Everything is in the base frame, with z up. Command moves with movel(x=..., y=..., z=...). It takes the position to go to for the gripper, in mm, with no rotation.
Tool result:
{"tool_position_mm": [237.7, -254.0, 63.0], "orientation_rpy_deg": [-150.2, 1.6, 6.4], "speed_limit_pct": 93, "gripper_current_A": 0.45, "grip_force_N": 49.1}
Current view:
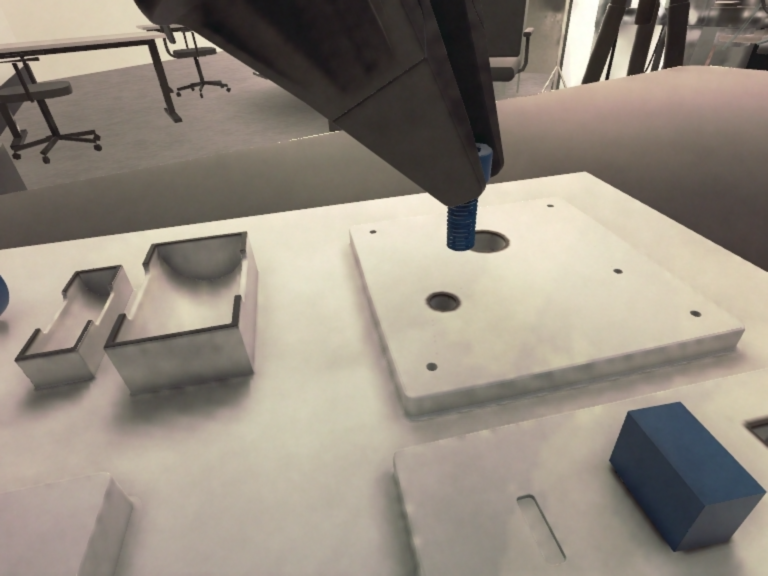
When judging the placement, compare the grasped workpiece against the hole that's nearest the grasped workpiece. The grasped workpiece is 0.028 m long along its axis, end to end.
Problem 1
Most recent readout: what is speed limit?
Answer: 93%
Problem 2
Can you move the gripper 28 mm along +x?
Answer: movel(x=265.7, y=-254.0, z=63.0)
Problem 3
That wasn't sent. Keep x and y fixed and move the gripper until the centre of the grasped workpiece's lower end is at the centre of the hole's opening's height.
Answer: movel(x=237.7, y=-254.0, z=32.9)
